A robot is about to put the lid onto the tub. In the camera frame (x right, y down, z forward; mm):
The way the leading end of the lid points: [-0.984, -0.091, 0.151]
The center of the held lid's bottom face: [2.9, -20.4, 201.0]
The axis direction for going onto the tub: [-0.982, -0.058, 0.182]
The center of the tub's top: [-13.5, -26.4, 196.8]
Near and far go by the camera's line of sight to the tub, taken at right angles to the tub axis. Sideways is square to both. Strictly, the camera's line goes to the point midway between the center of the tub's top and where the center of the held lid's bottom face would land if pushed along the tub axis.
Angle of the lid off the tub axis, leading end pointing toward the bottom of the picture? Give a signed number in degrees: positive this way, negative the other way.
-2
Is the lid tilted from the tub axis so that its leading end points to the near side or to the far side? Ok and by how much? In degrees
2° to the near side
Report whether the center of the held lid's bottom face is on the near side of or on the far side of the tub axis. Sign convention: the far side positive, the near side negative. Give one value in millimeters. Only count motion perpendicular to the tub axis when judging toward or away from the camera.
6
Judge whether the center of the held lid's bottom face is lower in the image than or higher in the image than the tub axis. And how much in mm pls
6 mm lower
